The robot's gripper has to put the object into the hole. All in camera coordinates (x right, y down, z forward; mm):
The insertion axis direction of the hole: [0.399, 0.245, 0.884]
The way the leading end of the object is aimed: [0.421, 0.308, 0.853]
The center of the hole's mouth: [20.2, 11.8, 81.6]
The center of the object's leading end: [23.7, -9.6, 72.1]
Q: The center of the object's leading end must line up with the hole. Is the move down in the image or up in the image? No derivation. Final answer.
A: down
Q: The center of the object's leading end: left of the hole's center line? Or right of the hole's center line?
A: right
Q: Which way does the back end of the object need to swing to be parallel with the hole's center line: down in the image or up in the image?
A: down
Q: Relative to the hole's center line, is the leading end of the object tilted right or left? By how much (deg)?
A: 1° right
